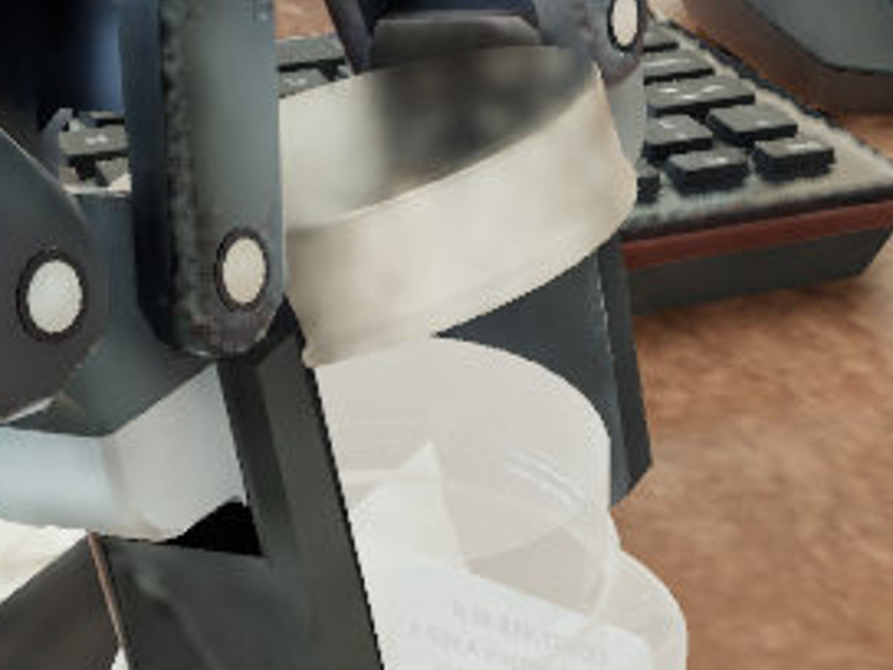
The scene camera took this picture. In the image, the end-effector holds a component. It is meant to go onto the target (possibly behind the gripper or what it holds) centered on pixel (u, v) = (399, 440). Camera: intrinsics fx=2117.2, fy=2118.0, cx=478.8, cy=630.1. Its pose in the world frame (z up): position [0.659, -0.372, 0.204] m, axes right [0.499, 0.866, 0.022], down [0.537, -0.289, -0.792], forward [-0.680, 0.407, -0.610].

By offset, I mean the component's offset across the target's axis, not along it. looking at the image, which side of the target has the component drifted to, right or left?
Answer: left
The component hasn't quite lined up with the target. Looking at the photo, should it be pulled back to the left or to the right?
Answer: It should be pulled back to the right.
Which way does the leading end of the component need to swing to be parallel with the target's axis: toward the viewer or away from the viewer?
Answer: away
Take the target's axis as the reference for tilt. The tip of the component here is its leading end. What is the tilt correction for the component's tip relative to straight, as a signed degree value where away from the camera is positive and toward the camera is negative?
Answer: +10.5°
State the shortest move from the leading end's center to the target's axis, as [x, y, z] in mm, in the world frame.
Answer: [4.4, 0.1, 0.0]
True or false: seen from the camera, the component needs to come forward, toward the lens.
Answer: True
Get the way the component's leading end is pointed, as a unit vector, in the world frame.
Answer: [0.29, 0.18, -0.94]
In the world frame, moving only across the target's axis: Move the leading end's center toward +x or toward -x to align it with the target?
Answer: +x
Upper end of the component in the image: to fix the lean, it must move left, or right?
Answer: right
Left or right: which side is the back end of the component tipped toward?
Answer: Left
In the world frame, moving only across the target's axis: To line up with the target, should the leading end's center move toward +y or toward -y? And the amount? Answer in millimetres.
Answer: 0.1 mm +y
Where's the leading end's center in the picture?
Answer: (373, 263)
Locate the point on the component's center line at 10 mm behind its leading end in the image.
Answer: (335, 147)
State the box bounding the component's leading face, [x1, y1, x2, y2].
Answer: [116, 158, 638, 384]
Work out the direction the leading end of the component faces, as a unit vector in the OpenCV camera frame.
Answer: [0.28, 0.85, 0.45]
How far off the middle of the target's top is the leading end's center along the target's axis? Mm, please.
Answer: 14.8 mm
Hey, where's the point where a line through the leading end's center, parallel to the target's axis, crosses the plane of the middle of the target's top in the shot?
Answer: (374, 416)
